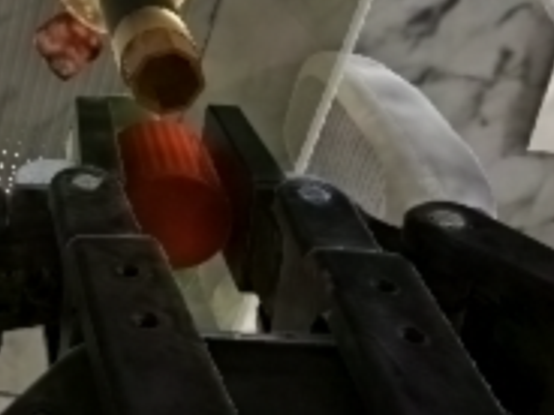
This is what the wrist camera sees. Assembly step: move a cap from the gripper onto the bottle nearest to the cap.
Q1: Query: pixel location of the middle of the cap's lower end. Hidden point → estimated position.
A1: [155, 166]
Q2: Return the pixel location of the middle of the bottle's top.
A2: [167, 82]
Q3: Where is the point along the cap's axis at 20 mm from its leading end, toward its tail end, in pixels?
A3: [171, 228]
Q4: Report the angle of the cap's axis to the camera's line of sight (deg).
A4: 36°
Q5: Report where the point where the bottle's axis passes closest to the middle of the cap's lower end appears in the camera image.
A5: [193, 148]
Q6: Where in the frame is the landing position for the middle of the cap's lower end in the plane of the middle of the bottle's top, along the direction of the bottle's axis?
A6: [134, 97]
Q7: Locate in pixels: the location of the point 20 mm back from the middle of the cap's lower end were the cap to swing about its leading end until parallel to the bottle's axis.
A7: [173, 227]
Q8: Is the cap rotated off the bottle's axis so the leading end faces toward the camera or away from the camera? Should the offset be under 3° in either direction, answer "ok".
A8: ok
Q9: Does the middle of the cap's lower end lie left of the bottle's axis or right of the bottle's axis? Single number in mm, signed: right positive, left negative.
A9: -8.7
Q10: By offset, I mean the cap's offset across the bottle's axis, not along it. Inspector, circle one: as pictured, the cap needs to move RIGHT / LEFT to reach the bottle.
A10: Right
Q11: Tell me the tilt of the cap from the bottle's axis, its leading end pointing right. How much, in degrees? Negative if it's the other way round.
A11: 1
